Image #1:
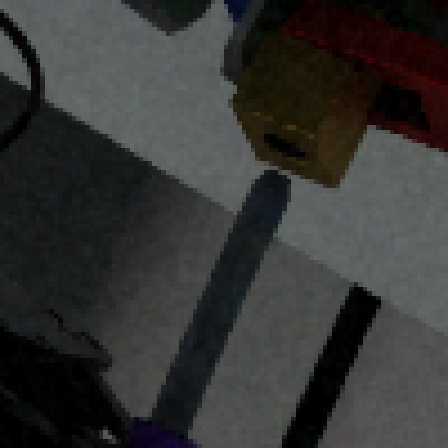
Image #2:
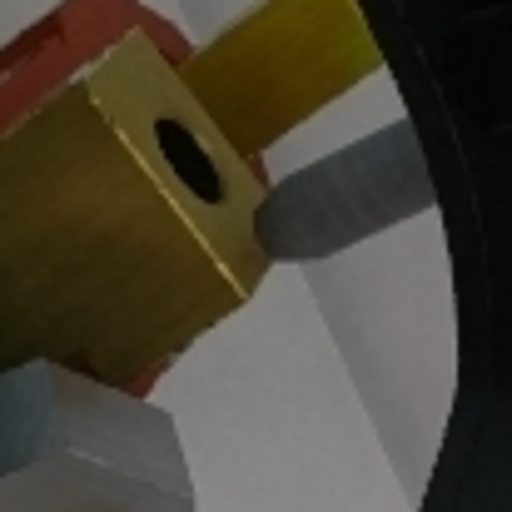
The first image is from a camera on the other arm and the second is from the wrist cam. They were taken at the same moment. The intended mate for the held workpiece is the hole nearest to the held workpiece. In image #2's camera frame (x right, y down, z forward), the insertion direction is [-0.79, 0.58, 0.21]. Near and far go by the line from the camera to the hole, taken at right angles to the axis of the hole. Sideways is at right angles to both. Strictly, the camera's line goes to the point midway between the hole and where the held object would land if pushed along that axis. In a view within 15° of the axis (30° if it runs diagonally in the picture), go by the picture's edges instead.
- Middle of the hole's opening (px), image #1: (283, 148)
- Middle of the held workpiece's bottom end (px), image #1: (279, 174)
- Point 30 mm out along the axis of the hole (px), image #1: (211, 292)
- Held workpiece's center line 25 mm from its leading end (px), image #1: (224, 295)
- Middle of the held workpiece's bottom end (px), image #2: (265, 236)
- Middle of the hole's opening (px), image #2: (191, 159)
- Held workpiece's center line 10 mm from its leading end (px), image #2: (362, 189)
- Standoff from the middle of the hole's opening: 1.9 mm
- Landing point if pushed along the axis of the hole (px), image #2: (248, 248)
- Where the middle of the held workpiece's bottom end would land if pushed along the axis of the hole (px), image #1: (284, 165)
